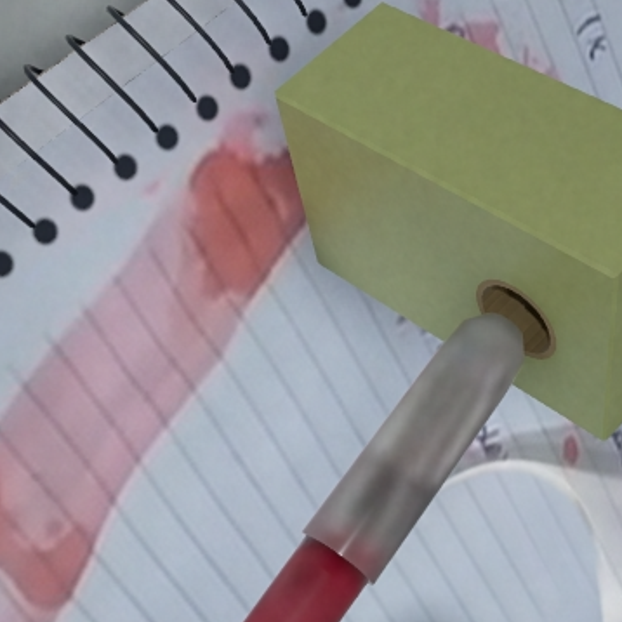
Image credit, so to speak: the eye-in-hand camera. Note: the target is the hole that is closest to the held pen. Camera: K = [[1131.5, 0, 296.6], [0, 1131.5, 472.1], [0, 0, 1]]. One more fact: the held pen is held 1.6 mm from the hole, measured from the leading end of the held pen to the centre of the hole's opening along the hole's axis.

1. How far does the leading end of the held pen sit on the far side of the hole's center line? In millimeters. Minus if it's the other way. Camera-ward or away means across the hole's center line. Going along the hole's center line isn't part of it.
-1
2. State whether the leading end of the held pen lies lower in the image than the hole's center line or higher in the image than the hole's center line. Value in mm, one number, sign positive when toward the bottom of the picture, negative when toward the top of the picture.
-1
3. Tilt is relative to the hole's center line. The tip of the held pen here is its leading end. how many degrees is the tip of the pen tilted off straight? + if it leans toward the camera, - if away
+7°
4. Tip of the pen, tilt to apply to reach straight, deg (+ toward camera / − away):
-7°
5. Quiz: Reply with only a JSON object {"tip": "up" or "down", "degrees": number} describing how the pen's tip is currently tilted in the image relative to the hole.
{"tip": "up", "degrees": 9}
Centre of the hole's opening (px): (515,320)
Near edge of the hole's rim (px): (531,304)
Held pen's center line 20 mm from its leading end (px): (425,436)
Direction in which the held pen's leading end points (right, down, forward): [0.59, -0.80, 0.15]
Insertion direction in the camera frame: [0.69, -0.67, 0.26]
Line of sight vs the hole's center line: 62°
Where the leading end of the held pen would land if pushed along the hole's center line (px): (514,315)
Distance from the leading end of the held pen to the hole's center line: 1 mm
